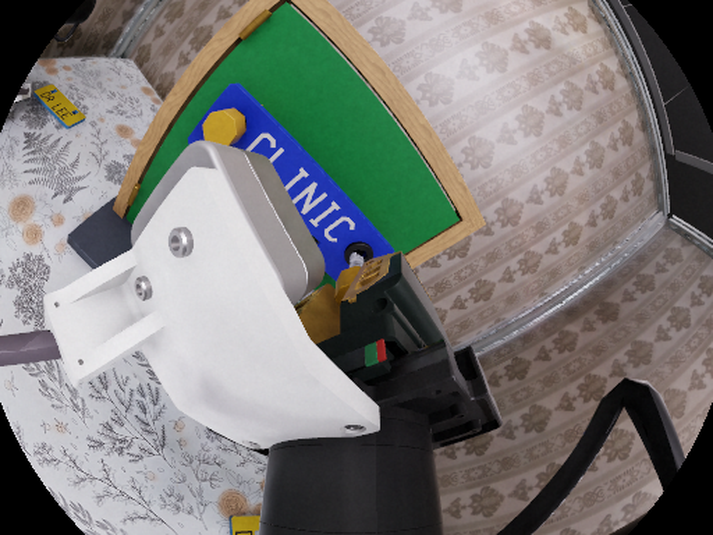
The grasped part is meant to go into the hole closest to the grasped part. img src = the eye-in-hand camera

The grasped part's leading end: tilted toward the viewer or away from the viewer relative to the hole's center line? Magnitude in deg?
3° away
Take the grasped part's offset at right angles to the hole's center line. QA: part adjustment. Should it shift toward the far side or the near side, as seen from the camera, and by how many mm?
Far side, 14.0 mm
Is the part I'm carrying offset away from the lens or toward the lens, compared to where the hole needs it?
It's offset toward the lens.
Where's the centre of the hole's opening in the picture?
[358, 256]
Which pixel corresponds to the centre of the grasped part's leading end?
[356, 257]
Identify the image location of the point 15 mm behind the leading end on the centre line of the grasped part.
[356, 269]
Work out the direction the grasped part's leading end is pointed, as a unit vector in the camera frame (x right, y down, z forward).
[-0.01, -0.57, 0.82]
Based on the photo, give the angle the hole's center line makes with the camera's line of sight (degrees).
35
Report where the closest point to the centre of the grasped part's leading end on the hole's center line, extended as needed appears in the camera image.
[359, 272]
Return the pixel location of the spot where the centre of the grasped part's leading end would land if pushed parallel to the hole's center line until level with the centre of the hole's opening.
[356, 241]
